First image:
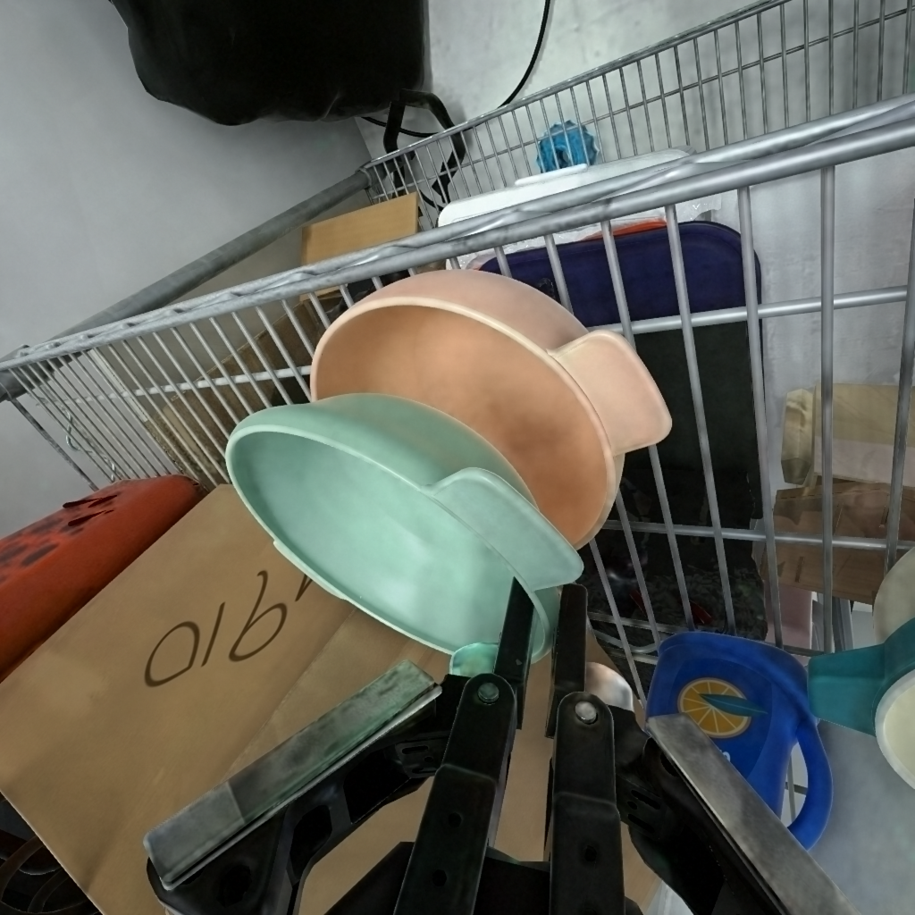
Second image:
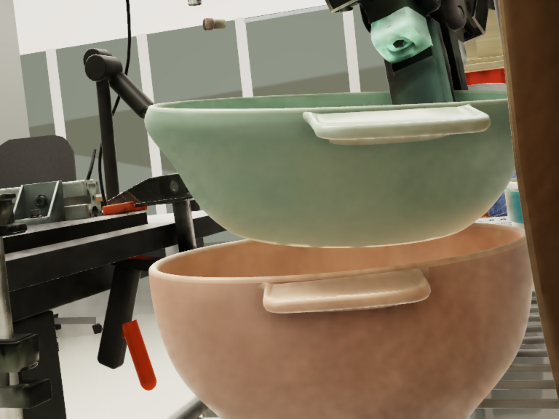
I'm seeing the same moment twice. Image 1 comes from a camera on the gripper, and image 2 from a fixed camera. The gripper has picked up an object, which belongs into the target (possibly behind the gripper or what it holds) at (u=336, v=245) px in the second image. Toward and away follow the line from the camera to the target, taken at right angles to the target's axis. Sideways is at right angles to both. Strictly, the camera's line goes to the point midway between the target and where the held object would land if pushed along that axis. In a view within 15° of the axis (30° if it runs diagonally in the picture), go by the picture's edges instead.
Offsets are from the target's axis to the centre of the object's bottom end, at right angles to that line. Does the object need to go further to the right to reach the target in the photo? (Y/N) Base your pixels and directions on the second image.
N
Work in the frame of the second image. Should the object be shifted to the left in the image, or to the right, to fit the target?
It should be shifted to the left.
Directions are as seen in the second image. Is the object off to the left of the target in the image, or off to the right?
It's off to the right.
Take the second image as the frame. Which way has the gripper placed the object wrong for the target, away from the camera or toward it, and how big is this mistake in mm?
Toward the camera, 4.3 mm.
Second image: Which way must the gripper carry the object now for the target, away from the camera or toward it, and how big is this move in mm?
Away from the camera, 4.3 mm.
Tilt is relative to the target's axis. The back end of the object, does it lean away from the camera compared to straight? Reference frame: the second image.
No
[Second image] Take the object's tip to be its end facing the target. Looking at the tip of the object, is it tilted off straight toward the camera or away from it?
Away
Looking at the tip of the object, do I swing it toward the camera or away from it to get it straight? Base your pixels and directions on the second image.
Toward
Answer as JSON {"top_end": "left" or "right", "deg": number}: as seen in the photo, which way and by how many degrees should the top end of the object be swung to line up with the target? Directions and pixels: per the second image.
{"top_end": "left", "deg": 4}
